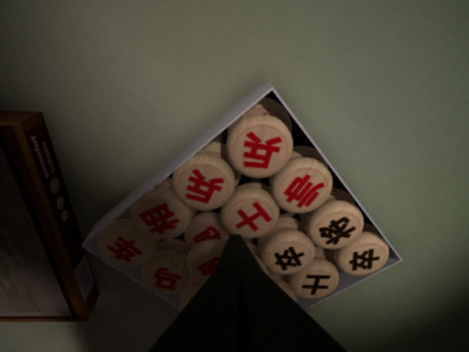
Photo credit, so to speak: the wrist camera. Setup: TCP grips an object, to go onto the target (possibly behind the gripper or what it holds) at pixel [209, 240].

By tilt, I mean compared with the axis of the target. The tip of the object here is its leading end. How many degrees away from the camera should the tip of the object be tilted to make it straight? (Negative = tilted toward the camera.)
8°
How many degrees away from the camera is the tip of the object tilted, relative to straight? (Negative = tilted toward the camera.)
-8°
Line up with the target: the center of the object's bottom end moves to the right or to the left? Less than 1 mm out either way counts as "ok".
left
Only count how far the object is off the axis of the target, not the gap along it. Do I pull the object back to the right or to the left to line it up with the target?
left
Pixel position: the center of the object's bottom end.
(216, 254)
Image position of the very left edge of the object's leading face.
(189, 253)
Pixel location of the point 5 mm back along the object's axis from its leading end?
(215, 263)
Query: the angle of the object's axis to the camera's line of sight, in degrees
53
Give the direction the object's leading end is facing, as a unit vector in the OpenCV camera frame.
[-0.02, -0.61, 0.80]
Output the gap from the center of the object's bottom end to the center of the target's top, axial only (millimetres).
9.2
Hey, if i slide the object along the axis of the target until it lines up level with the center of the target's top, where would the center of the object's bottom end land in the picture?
(216, 241)
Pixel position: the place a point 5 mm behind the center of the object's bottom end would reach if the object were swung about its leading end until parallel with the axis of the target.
(215, 262)
